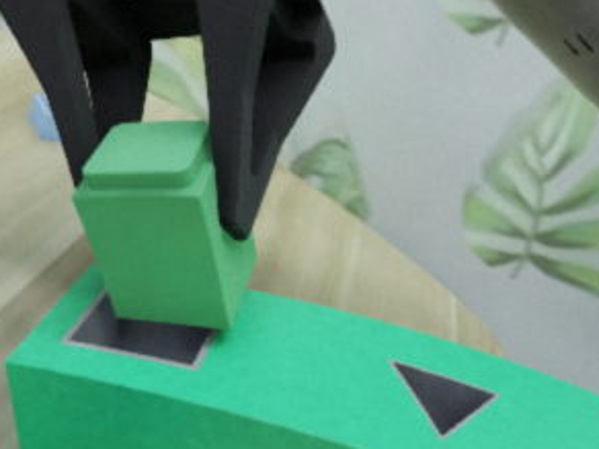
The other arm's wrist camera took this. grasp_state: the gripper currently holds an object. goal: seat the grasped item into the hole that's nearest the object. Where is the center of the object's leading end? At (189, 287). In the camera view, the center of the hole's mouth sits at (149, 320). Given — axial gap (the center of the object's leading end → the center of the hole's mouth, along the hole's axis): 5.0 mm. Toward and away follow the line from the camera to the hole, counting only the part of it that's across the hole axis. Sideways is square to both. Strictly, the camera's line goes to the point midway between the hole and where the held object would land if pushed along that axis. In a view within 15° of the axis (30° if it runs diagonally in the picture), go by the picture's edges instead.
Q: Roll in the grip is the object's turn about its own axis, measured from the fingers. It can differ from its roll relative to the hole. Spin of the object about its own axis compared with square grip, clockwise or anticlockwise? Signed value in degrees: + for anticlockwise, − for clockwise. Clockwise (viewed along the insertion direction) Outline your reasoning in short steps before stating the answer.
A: Across its leading end, its midline runs from (136, 283) to (245, 293)
Square in the fingers, that would run from (135, 283) to (245, 293)
So it's rolled about 0°
Final answer: 0
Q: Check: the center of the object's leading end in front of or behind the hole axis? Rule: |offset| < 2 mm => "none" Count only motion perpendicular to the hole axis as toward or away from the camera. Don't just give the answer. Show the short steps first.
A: Leading end at (189, 287), hole at (149, 320)
Gap along the axis ≈ 5.0 mm
Pushed straight in, it lands at (189, 304)
Its miss has a component of 17.4 px away from the viewer
Scale that way ≈ 1.83 px/mm
Offset = 17.4 / 1.83 = 9.5 mm
Final answer: Behind
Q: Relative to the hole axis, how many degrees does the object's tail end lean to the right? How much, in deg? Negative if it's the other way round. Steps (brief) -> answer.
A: Leading end at (189, 287)
30 mm back along its center line: (162, 191)
If it were straight, that would be at (183, 181)
The difference has a component of 22.6 px to the left
At about 4.03 px/mm, that's 22.6 / 4.03 = 5.6 mm
Its tail end leans asin(5.6 / 30) = 11° that way, so its leading end points to the right
Final answer: -11
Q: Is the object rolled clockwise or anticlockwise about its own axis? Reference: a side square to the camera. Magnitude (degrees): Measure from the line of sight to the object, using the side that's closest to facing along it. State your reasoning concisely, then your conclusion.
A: Across its leading end, its midline runs from (136, 283) to (245, 293)
Square to the camera, that would run from (133, 299) to (245, 277)
So it's rolled about 25° clockwise
Final answer: Clockwise, 25°
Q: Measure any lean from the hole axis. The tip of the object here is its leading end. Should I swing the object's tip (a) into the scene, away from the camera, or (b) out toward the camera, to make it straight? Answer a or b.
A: b
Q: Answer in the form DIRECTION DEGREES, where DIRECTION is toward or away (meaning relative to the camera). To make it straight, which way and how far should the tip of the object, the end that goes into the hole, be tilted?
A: toward 9
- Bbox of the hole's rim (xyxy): [68, 284, 224, 365]
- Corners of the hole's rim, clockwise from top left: (113, 284), (224, 304), (191, 365), (68, 340)
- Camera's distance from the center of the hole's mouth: 19.4 cm
